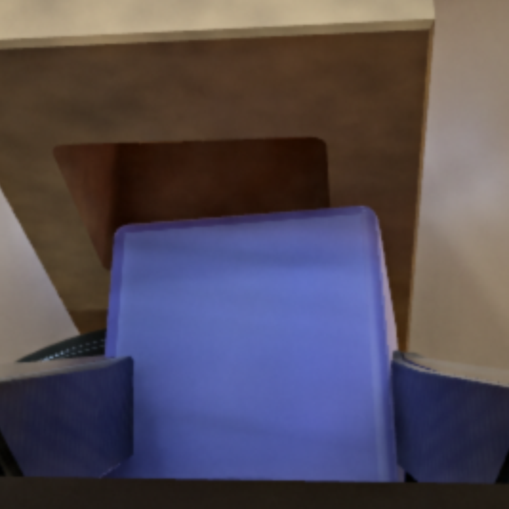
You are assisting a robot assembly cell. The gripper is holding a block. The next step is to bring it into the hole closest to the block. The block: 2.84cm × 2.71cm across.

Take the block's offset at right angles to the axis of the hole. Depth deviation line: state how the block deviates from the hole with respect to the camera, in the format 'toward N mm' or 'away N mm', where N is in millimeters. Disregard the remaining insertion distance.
away 3.3 mm
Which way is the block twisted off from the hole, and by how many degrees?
Counterclockwise, 5°
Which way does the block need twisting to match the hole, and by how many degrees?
Clockwise, 5°
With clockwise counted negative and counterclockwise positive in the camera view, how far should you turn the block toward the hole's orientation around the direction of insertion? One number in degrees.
-5°
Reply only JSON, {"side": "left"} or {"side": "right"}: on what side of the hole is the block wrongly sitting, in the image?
{"side": "right"}
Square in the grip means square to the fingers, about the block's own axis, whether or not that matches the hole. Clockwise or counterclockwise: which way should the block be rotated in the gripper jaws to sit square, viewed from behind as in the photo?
Clockwise
